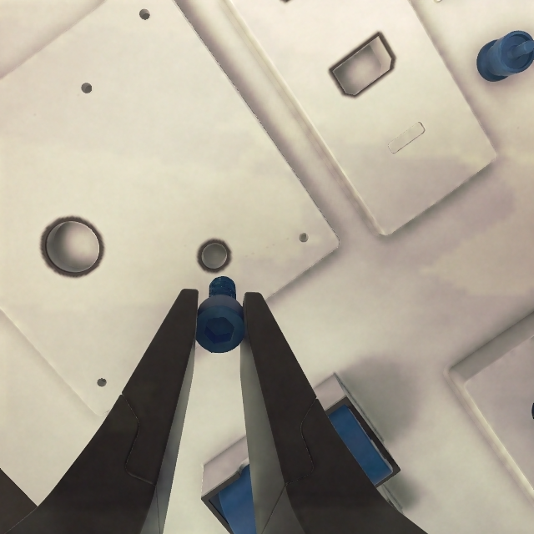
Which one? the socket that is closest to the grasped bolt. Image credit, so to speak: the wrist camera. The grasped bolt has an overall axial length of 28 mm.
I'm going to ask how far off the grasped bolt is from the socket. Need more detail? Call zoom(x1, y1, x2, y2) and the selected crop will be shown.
zoom(160, 210, 280, 330)
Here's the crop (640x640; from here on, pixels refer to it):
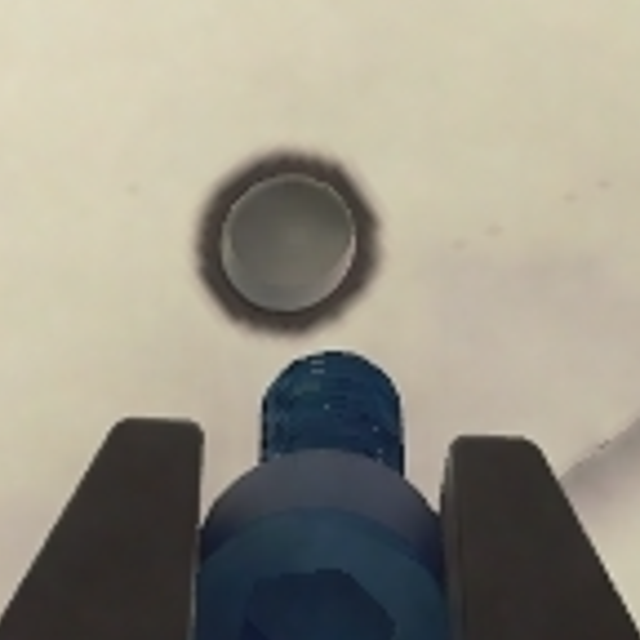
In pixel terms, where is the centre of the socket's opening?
(288, 245)
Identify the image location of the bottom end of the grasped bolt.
(332, 414)
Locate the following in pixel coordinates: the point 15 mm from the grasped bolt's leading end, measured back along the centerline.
(325, 522)
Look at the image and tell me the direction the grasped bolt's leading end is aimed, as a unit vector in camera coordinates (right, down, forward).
[-0.07, -0.32, 0.94]
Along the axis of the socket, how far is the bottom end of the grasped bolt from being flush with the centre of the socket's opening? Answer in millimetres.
Hard to tell when looking along the axis: roughly 17 to 35 mm. A look from the side would help.
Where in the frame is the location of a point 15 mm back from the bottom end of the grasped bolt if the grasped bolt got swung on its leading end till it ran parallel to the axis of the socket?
(330, 482)
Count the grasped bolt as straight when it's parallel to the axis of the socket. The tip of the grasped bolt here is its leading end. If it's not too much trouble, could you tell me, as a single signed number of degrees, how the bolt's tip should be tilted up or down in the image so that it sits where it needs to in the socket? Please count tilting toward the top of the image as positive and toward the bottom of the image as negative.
-8°
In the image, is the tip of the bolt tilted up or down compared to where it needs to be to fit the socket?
up
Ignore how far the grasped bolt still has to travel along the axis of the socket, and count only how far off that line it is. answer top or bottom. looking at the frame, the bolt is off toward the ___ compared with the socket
bottom
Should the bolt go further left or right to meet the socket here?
left
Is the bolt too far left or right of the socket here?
right
